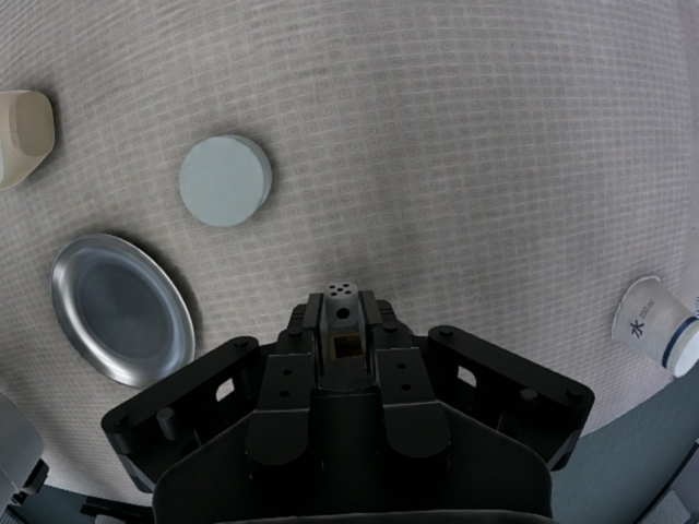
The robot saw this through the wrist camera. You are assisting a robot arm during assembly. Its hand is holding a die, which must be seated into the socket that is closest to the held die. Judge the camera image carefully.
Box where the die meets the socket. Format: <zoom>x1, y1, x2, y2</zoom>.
<zoom>290, 270, 400, 380</zoom>
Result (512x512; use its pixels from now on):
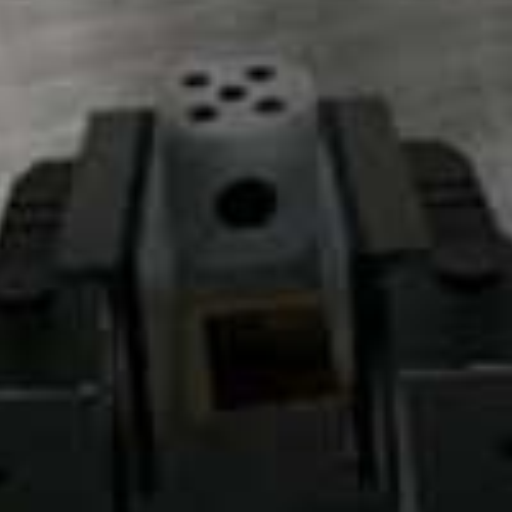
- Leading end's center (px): (241, 226)
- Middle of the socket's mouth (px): (284, 352)
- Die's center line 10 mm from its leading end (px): (235, 147)
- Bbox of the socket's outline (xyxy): [198, 294, 378, 414]
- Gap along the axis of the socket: 1.47 cm
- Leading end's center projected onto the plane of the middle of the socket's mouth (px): (259, 337)
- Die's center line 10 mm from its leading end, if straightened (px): (227, 144)
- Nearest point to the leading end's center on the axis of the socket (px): (266, 240)
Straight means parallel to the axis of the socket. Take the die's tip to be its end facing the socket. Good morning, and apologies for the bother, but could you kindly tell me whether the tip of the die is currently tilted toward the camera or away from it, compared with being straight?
Away
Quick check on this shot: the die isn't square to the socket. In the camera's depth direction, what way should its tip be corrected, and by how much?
Toward the camera, 4°
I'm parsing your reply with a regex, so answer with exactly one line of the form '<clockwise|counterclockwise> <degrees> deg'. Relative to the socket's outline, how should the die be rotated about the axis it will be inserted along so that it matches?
clockwise 6 deg
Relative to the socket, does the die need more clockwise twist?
Yes.
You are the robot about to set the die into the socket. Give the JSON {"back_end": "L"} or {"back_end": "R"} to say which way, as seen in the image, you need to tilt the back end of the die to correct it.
{"back_end": "L"}
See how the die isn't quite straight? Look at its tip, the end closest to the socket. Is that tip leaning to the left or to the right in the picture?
Left
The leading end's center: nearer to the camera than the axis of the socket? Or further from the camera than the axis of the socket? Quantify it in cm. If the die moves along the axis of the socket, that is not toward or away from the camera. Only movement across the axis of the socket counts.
Further, 0.35 cm
